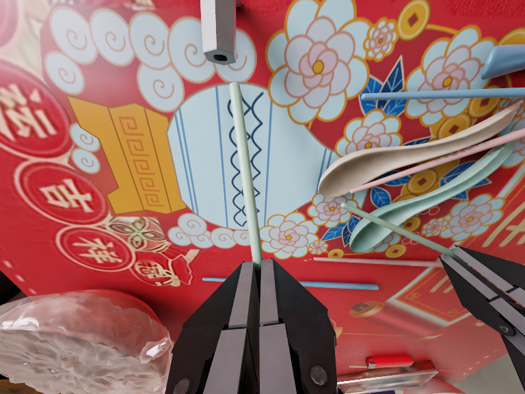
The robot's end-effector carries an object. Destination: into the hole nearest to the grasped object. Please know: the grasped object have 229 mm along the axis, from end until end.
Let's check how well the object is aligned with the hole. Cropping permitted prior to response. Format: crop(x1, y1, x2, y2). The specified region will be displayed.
crop(180, 20, 290, 130)
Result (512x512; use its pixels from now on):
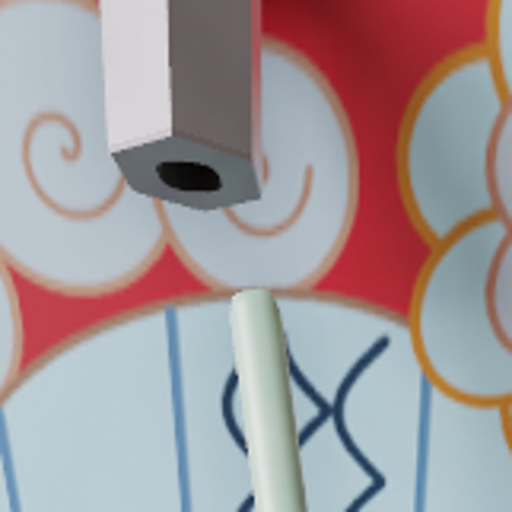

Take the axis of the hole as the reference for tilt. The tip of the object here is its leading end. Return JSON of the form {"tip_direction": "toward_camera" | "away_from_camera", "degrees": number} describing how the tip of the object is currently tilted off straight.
{"tip_direction": "away_from_camera", "degrees": 19.8}

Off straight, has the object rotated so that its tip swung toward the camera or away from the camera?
Away from the camera

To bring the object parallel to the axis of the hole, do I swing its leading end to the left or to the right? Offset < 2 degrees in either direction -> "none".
right

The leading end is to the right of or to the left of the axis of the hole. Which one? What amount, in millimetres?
right, 7.1 mm
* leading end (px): [253, 298]
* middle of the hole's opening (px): [189, 177]
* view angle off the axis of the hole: 68.6 degrees
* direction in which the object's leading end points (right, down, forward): [-0.13, -0.99, 0.02]
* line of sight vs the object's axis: 54.5 degrees
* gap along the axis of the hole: 11.5 mm
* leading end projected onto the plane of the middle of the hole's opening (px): [252, 182]
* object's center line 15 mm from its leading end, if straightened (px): [255, 435]
